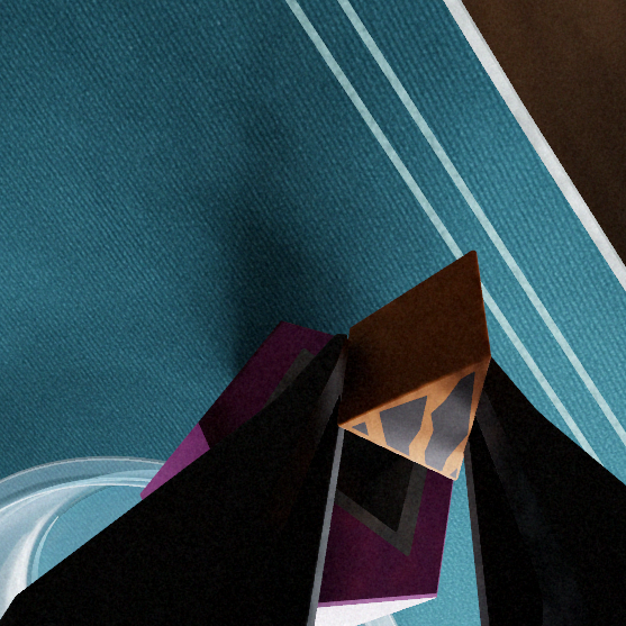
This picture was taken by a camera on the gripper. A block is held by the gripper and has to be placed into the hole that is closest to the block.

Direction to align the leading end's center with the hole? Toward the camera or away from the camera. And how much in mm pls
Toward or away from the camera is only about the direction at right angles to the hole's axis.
Toward, 4.1 mm
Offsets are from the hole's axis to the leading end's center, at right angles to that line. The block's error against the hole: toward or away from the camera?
Away
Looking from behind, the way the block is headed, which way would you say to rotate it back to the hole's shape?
Clockwise.
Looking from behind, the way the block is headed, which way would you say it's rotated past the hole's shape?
Counterclockwise.
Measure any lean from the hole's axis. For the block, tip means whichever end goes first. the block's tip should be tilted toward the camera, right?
no
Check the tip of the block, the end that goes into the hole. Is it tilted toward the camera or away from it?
Toward the camera
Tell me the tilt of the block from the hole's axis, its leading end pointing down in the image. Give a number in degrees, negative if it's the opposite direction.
-10
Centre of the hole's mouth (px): (351, 442)
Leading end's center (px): (401, 404)
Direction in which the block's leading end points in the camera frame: [-0.69, 0.48, 0.55]
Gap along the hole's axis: 19.9 mm
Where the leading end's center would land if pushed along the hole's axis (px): (360, 435)
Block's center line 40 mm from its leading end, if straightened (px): (512, 319)
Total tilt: 11 degrees
